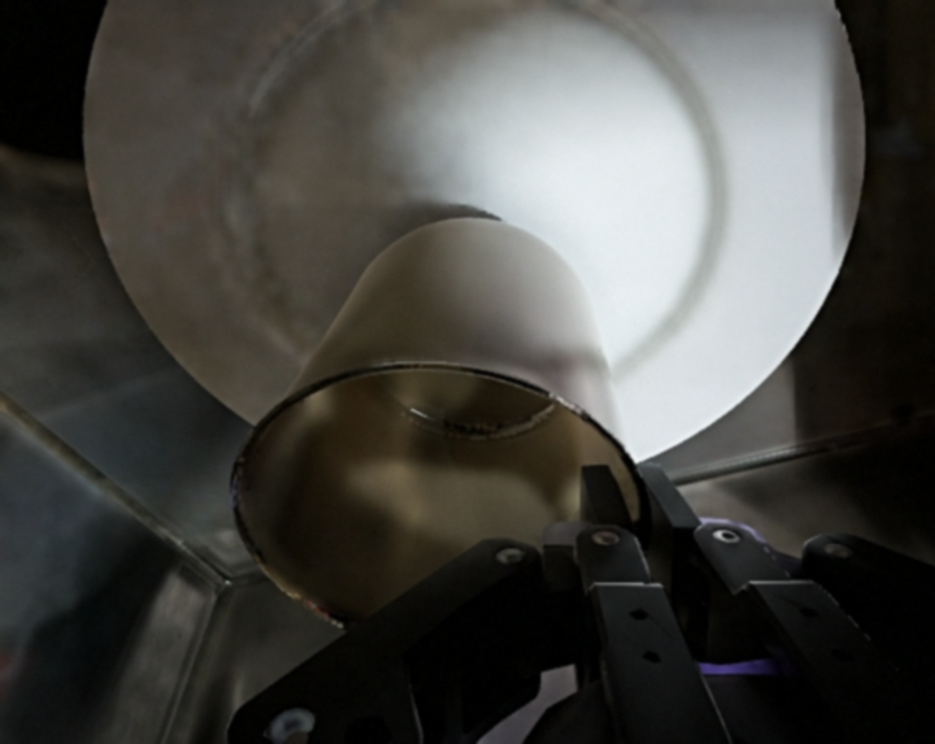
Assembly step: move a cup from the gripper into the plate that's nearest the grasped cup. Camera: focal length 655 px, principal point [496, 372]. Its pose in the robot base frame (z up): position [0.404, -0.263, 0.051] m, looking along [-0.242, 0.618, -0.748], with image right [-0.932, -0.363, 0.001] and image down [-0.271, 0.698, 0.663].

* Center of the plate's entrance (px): [470, 270]
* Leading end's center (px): [474, 332]
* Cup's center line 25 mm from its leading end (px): [472, 379]
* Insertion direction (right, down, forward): [0.00, -0.66, 0.75]
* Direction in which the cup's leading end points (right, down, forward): [0.00, -0.60, 0.80]
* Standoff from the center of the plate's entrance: 0.35 cm
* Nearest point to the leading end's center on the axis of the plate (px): [470, 277]
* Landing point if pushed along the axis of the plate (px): [475, 326]
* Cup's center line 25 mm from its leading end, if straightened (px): [472, 385]
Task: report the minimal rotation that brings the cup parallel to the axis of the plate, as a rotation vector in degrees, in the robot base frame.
[-4, -2, 0]
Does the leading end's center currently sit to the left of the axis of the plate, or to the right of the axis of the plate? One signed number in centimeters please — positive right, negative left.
0.21
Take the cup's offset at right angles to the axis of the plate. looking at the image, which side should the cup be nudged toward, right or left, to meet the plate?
left
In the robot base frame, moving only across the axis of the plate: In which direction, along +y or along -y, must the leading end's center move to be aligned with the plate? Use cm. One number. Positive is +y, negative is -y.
-1.97
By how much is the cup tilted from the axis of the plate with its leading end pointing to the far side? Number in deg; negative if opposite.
4.5
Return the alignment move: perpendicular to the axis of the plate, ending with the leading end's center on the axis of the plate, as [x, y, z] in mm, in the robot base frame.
[8.5, -19.7, 0.0]
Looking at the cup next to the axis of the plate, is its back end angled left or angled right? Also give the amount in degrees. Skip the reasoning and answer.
0.6° left
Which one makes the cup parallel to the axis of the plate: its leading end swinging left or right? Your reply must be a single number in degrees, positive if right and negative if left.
-0.6
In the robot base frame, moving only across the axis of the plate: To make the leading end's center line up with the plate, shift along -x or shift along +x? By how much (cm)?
0.85 cm +x
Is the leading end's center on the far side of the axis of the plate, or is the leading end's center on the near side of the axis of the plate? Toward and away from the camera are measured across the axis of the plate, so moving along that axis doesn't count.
Far side
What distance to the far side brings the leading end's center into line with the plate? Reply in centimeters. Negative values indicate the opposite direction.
-2.13
